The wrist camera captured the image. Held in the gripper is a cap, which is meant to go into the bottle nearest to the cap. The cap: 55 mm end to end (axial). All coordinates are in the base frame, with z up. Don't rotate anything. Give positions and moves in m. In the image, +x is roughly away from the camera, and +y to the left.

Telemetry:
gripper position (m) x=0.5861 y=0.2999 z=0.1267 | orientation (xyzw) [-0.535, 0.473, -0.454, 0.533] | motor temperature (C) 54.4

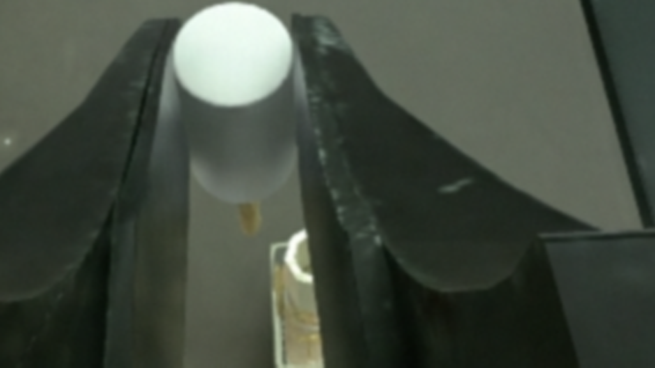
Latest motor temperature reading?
54.4 C

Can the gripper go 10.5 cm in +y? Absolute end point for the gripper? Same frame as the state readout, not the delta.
x=0.5861 y=0.4049 z=0.1267
